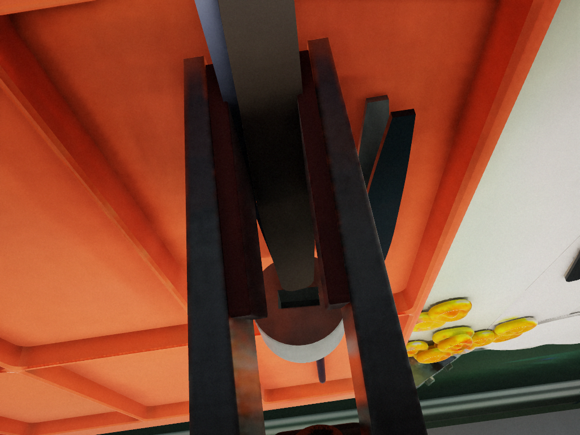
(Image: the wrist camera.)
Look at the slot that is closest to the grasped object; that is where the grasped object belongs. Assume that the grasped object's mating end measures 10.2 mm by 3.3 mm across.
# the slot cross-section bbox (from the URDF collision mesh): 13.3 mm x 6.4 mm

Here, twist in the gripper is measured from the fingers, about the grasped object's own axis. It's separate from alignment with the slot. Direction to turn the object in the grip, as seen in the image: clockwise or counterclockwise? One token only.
clockwise

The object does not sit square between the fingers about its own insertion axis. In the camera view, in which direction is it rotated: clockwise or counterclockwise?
Counterclockwise

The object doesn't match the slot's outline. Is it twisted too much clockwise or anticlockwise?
anticlockwise

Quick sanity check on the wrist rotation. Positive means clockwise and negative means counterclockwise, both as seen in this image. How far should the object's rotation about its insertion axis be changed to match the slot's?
9°

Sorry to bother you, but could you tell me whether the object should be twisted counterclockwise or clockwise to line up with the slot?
Clockwise
